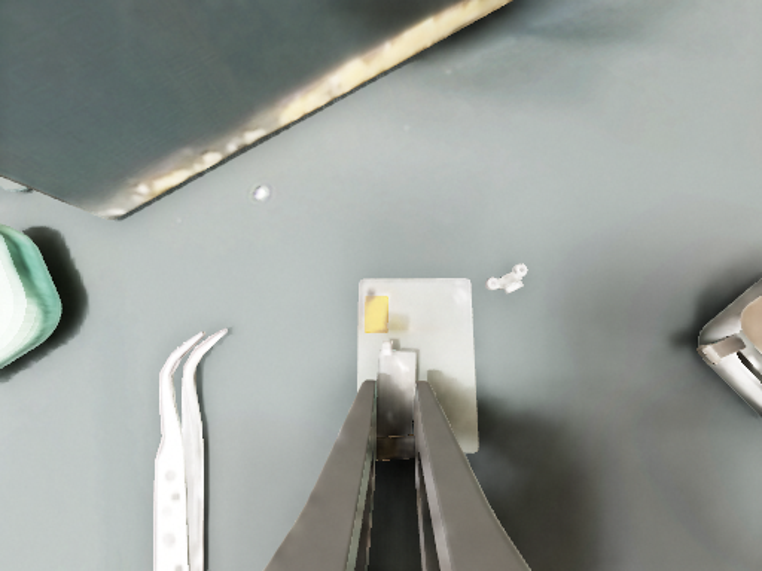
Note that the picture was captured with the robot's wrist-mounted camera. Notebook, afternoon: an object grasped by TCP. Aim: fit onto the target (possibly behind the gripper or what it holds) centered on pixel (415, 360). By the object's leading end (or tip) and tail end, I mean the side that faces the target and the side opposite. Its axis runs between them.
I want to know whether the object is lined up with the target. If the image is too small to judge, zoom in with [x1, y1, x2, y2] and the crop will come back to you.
[180, 141, 610, 571]
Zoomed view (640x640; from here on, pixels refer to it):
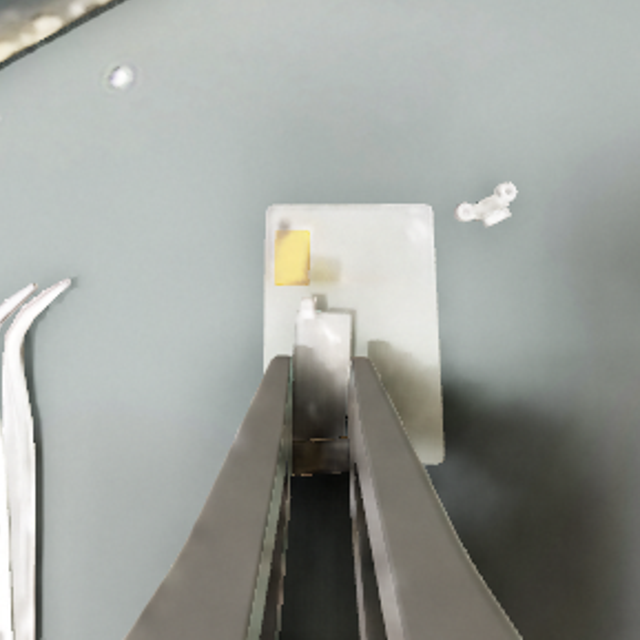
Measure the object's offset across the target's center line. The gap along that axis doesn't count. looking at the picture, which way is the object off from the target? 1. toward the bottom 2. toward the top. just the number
1
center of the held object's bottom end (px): (320, 386)
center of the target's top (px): (350, 327)
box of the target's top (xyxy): [261, 202, 445, 465]
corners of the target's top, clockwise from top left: (265, 204), (433, 202), (445, 465), (261, 460)
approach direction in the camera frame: [0.06, 0.16, 0.99]
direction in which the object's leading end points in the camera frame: [0.04, 0.16, 0.99]
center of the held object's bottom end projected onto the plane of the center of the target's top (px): (320, 384)
